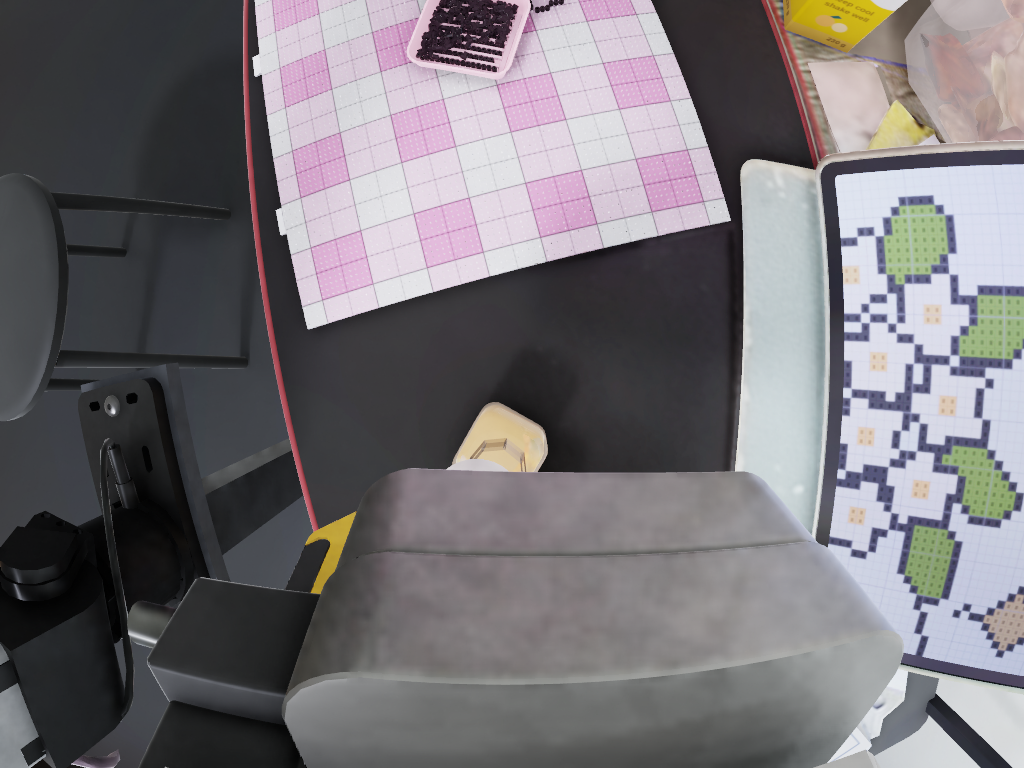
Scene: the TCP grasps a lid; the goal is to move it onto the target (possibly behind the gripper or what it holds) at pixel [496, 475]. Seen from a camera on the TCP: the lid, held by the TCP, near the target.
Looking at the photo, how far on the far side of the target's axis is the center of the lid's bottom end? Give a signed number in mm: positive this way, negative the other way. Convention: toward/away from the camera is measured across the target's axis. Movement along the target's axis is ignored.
-0.1
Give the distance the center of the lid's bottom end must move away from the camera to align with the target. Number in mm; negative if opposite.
0.1
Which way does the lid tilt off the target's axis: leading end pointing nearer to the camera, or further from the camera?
further
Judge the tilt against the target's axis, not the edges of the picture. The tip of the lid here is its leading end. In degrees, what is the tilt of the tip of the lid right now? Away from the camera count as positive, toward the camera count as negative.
+4.8°
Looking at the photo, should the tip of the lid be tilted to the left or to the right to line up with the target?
To the right.
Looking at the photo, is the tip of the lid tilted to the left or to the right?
To the left.
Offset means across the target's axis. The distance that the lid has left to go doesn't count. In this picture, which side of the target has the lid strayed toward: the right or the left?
It has strayed toward the left.
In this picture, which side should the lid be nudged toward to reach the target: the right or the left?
It should be nudged toward the right.
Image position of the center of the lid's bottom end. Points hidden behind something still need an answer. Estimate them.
[476, 504]
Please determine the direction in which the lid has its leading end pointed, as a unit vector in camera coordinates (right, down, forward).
[-0.12, -0.06, 0.99]
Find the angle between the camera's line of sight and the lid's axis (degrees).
16.8°
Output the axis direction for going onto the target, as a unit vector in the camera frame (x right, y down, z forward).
[0.04, -0.10, 0.99]
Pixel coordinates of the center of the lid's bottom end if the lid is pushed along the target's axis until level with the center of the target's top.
[486, 472]
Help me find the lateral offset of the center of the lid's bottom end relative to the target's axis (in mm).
3.9 mm
